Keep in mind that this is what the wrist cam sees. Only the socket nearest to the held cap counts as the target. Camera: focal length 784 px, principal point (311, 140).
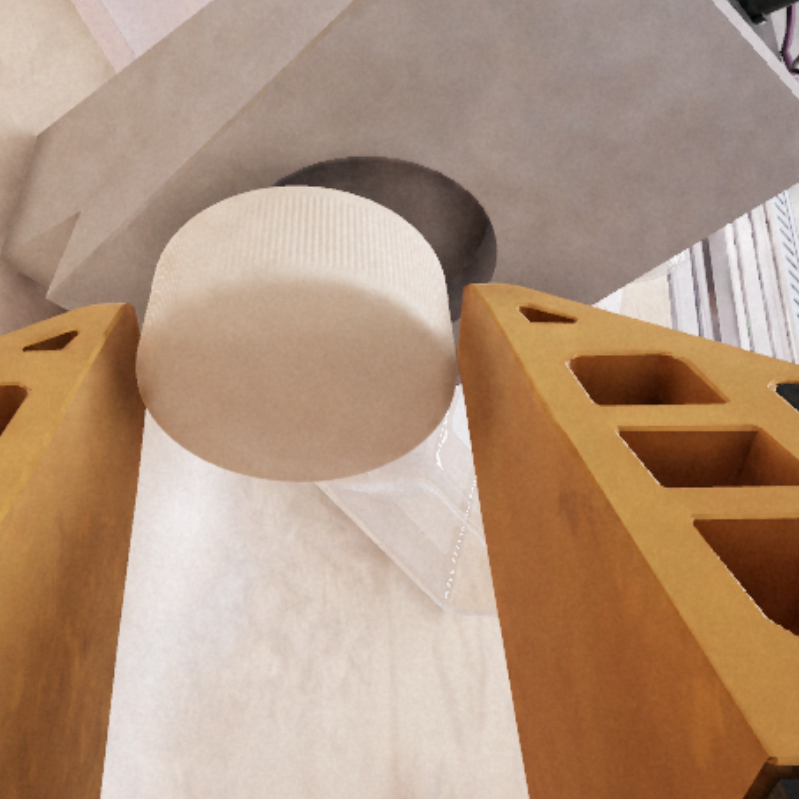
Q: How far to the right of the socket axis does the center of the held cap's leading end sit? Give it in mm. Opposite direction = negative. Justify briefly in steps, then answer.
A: Leading end at (299, 301), socket at (364, 261)
Gap along the axis ≈ 12.3 mm
Pushed straight in, it lands at (303, 233)
Its miss has a component of 61.0 px left
Scale that way ≈ 7.25 px/mm
Offset = 61.0 / 7.25 = 8.4 mm
=> -8.4
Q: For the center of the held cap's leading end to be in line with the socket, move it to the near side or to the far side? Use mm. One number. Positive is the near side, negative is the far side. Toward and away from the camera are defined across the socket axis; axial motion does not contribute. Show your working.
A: Leading end at (299, 301), socket at (364, 261)
Gap along the axis ≈ 12.3 mm
Pushed straight in, it lands at (303, 233)
Its miss has a component of 26.2 px to the near side
Scale that way ≈ 5.32 px/mm
Offset = 26.2 / 5.32 = 4.9 mm
=> -4.9
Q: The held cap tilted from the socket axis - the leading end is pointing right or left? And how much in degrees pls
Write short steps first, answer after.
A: Leading end at (299, 301)
10 mm back along its center line: (297, 365)
If it were straight, that would be at (295, 367)
The difference has a component of 1.6 px right
At about 8.84 px/mm, that's 1.6 / 8.84 = 0.2 mm
Its rear end leans asin(0.2 / 10) = 1° that way, so its leading end points left
=> 1° left
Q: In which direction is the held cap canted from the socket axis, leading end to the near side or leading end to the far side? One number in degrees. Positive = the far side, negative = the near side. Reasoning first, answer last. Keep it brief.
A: Leading end at (299, 301)
10 mm back along its center line: (297, 365)
If it were straight, that would be at (295, 367)
The difference has a component of 2.2 px to the near side
At about 5.72 px/mm, that's 2.2 / 5.72 = 0.4 mm
Its rear end leans asin(0.4 / 10) = 2° that way, so its leading end points to the far side
=> 2
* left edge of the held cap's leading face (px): (154, 300)
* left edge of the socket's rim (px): (233, 258)
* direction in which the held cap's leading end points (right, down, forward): [0.02, -0.55, 0.84]
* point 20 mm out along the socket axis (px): (368, 380)
